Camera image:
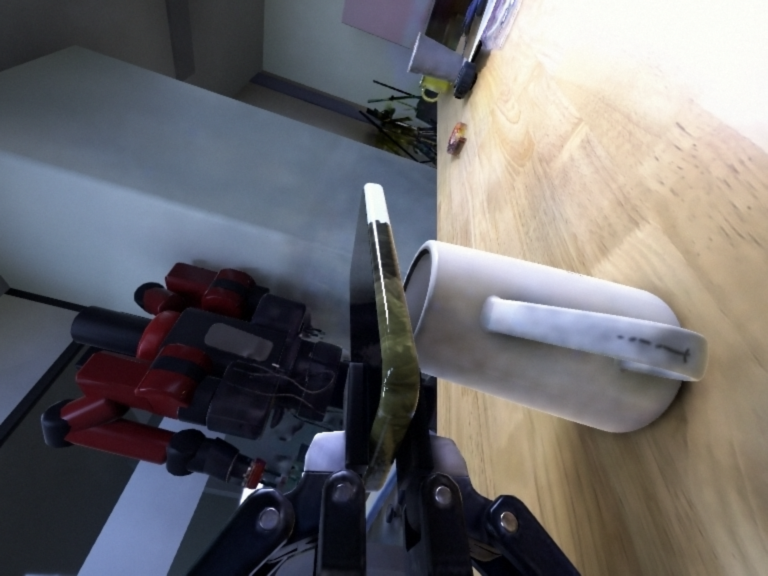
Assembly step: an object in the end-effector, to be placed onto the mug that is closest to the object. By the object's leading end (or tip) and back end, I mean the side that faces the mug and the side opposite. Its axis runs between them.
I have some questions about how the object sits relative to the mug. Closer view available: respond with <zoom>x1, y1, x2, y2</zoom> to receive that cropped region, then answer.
<zoom>90, 70, 550, 530</zoom>
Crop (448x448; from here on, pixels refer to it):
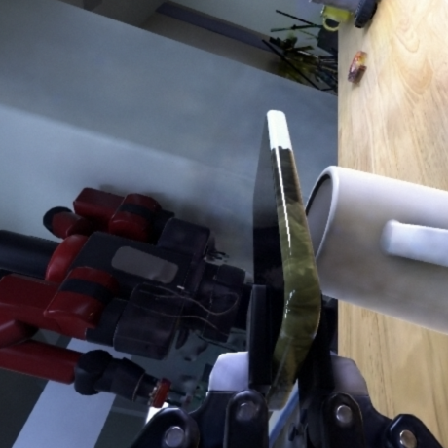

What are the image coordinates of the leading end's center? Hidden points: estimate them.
x=285, y=230

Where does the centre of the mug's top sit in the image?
x=311, y=224

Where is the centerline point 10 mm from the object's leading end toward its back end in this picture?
x=266, y=229

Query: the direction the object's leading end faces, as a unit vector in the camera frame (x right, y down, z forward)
[0.98, 0.09, 0.18]

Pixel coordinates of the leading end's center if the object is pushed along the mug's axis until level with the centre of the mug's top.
x=313, y=238

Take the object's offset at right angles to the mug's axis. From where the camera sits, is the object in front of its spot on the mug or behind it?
in front

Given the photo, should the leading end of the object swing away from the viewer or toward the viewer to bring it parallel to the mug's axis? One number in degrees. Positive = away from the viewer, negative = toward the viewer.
-2

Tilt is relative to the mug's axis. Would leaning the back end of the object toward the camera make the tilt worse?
Yes

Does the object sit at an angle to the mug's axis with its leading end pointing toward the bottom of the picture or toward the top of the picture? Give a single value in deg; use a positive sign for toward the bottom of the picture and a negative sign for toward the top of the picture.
-11
